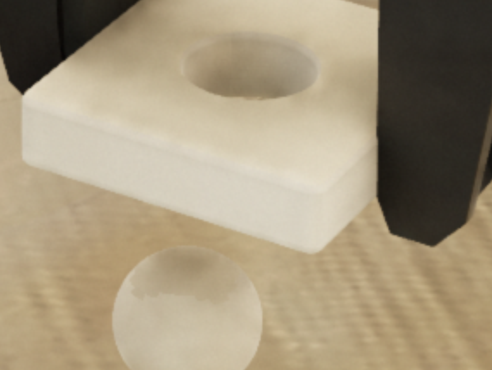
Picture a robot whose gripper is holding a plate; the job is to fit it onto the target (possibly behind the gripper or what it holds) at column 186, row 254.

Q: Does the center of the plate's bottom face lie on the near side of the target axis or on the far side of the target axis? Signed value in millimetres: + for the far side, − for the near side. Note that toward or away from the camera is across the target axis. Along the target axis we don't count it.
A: -4

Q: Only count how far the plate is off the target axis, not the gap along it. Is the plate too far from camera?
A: No

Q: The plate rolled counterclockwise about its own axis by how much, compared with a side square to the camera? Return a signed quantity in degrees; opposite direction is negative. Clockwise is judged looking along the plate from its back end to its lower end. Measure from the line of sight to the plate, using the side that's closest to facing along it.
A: -27

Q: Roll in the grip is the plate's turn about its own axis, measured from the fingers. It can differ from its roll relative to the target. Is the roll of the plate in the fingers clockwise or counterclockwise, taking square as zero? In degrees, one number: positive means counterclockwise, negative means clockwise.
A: 1

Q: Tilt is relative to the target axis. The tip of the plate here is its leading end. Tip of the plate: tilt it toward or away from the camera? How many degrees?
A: Toward, 7°

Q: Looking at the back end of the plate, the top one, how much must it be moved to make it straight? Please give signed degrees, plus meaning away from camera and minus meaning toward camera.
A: +7°
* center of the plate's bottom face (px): (250, 135)
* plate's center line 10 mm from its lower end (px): (252, 66)
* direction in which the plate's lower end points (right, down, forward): [-0.04, 0.84, 0.54]
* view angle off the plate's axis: 60°
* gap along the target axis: 19 mm
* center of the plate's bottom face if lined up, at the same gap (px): (184, 123)
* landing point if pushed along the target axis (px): (251, 266)
